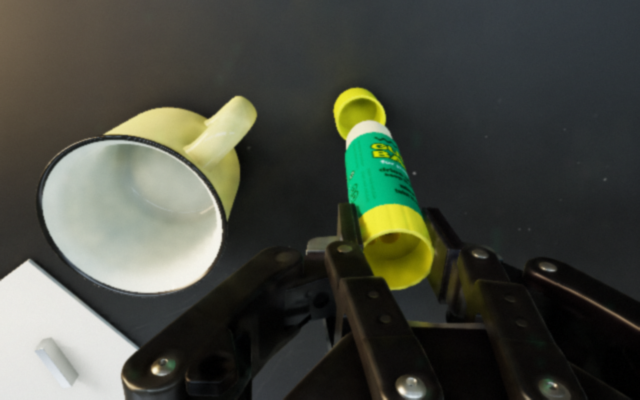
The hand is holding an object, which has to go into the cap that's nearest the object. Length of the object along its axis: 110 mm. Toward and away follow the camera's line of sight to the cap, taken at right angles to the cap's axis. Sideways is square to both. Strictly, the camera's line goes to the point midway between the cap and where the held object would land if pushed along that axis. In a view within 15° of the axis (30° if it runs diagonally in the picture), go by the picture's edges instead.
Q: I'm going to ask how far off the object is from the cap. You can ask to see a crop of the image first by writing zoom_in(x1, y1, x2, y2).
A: zoom_in(240, 30, 450, 240)
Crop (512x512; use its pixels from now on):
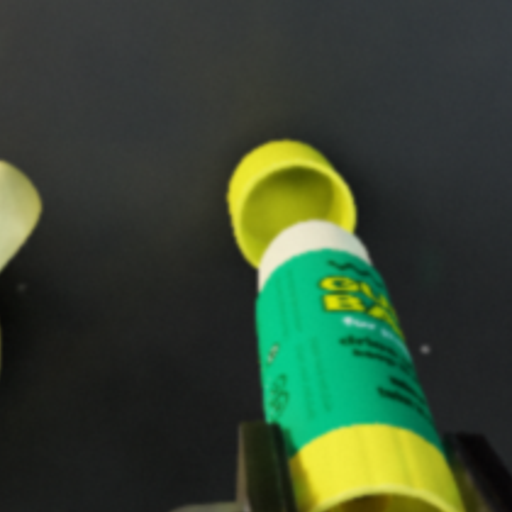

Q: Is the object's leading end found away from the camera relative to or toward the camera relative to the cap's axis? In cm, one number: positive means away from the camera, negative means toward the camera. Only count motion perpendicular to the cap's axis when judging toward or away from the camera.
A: 0.9

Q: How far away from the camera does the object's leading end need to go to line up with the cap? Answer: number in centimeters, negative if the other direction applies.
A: -0.9

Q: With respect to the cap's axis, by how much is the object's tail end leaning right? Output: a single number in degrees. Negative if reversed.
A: -5.0

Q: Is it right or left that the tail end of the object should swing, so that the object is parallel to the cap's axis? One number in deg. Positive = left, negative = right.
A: -5.0
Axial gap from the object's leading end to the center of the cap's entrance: 1.2 cm
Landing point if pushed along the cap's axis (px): (306, 253)
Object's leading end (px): (312, 267)
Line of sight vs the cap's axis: 16.1°

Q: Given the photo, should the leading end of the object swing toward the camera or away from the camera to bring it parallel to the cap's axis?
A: Away

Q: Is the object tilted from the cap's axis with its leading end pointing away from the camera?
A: No
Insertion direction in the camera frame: [-0.03, -0.43, 0.90]
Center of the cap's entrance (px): (294, 221)
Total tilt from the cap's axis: 7.2°
